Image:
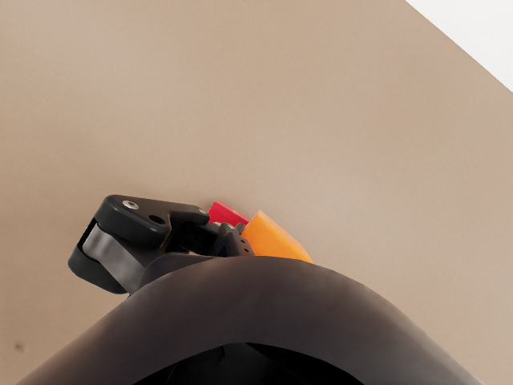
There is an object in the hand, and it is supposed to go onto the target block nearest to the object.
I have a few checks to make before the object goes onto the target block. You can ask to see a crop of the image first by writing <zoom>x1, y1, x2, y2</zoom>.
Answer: <zoom>160, 120, 410, 370</zoom>
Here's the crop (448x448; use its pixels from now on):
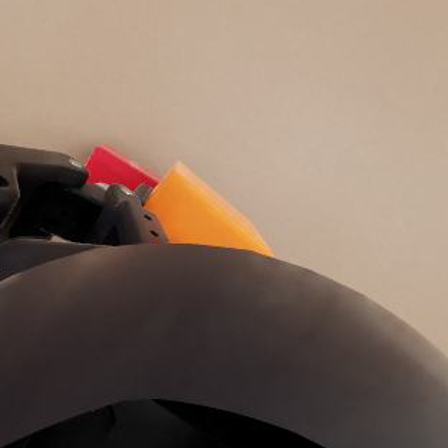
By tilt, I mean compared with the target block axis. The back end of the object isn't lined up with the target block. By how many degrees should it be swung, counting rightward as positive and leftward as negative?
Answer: +9°
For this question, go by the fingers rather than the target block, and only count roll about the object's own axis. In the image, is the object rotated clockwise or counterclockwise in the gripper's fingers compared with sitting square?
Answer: clockwise
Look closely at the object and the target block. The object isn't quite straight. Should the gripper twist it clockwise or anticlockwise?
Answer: anticlockwise
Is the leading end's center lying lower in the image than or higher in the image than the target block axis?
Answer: lower
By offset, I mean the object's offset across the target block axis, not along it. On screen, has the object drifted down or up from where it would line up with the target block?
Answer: Down
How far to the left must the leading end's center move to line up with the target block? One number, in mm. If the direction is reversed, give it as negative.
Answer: 37
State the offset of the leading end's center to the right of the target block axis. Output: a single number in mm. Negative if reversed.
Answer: 37
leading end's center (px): (184, 228)
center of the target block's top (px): (112, 208)
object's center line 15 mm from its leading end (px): (183, 236)
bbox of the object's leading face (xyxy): [116, 160, 252, 296]
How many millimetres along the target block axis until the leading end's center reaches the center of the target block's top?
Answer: Hard to tell from nearly end-on: probably 0 to 13 mm. A look from the side would settle it.
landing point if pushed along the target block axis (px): (181, 224)
